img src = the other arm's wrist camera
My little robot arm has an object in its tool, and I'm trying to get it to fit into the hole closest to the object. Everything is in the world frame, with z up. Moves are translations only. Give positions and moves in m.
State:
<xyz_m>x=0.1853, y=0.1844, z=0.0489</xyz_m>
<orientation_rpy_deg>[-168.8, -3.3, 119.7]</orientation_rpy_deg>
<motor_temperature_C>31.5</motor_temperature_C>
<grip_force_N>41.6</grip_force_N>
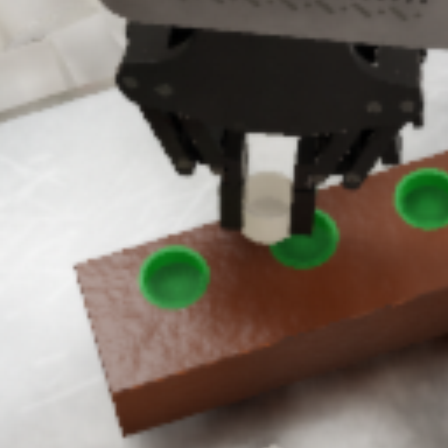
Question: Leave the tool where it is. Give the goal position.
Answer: x=0.1853, y=0.1844, z=0.0489
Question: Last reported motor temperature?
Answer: 31.5 C
